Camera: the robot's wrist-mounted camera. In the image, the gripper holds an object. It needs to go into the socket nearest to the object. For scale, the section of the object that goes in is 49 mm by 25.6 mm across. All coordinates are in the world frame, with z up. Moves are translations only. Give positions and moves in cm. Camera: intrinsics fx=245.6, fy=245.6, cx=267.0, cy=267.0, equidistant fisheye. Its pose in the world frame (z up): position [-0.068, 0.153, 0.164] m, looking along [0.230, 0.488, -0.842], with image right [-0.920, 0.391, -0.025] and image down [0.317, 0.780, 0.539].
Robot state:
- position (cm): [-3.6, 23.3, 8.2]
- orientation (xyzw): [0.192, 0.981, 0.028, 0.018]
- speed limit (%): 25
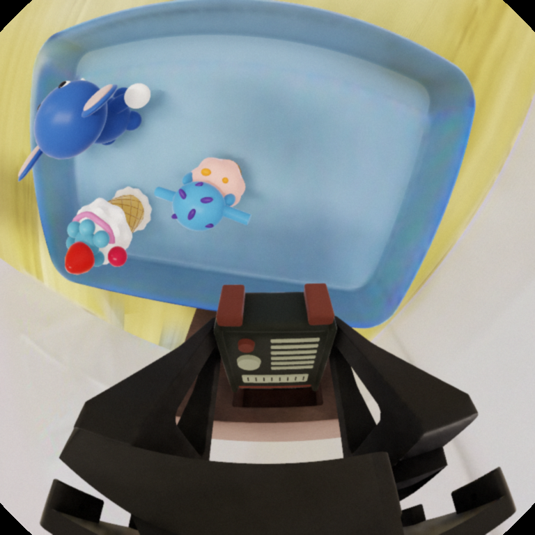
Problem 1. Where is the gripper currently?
[-3.6, 23.3, 8.2]
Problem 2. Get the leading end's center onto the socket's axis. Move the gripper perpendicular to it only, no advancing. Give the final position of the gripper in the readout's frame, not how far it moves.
[-3.7, 23.3, 8.8]
